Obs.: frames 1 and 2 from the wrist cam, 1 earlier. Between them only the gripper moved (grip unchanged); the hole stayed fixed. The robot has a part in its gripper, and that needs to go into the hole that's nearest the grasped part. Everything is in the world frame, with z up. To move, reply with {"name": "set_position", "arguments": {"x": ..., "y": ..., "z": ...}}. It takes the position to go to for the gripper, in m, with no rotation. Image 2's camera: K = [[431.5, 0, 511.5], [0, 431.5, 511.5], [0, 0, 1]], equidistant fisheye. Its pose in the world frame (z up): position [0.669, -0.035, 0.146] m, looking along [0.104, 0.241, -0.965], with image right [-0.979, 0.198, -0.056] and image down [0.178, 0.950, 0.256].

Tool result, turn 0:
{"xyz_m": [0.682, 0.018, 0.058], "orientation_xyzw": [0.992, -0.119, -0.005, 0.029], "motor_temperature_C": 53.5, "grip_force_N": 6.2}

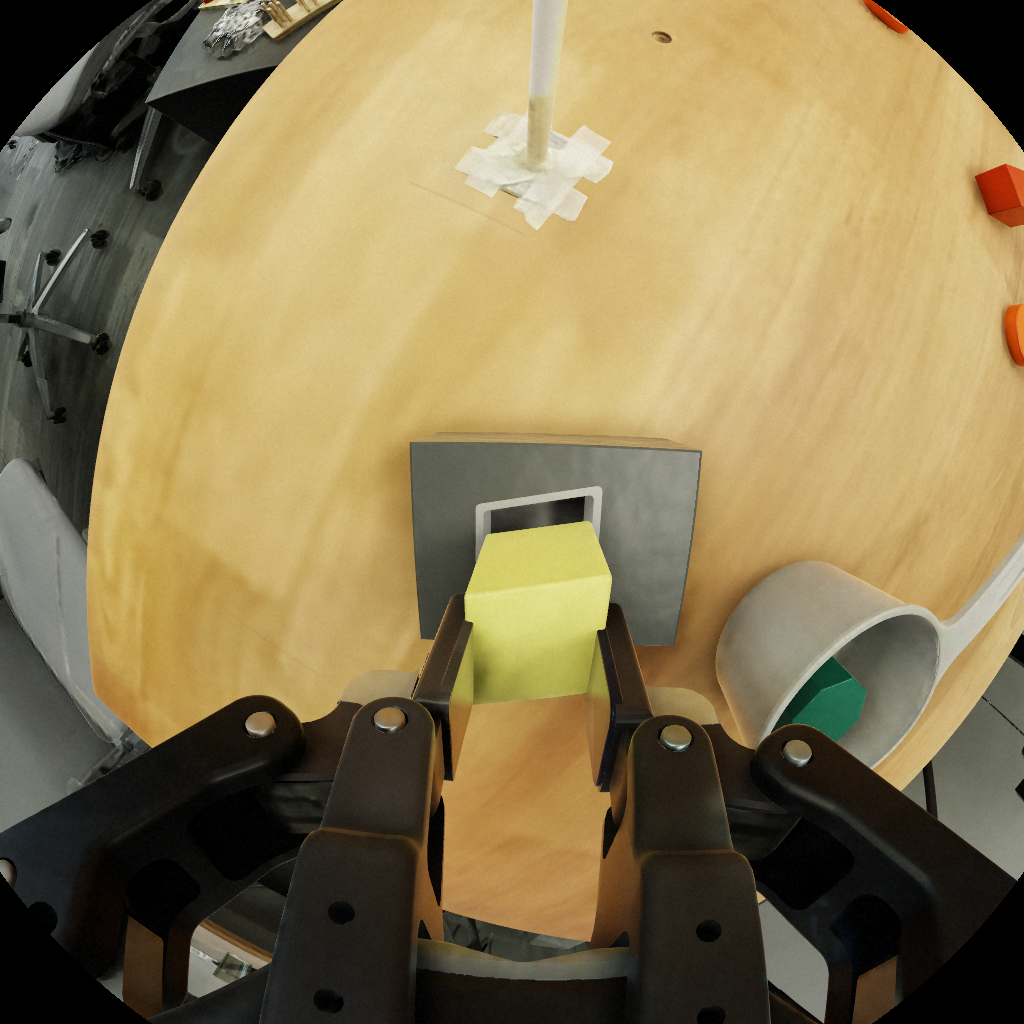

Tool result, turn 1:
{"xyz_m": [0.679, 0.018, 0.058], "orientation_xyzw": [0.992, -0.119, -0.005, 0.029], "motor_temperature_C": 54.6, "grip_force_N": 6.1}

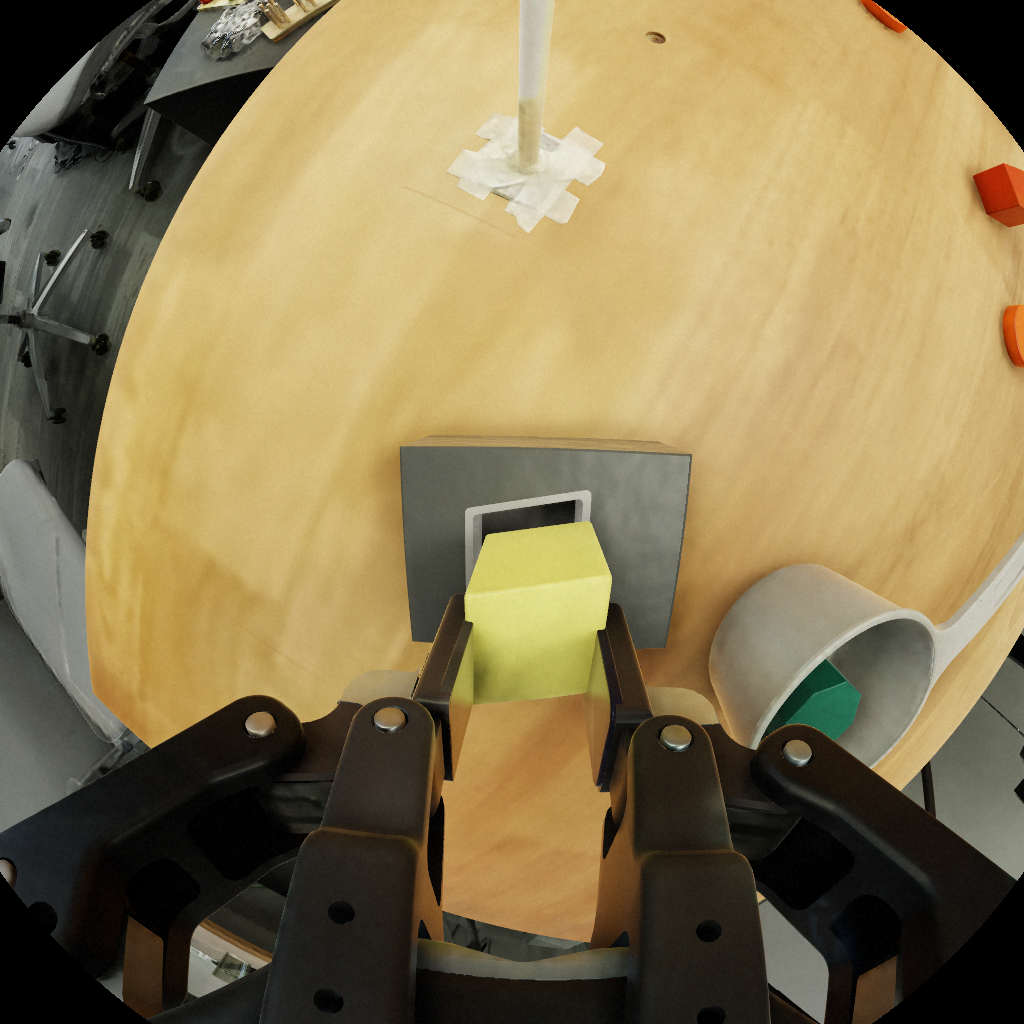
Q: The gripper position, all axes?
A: [0.679, 0.018, 0.058]
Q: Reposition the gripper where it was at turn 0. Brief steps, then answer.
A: Now at [0.679, 0.018, 0.058]
Move by [0.003, 0.000, 0.000]
x: 0.679 + 0.003 = 0.682
y: 0.018 + 0.000 = 0.018
z: 0.058 + 0.000 = 0.058
=> {"name": "set_position", "arguments": {"x": 0.682, "y": 0.018, "z": 0.058}}
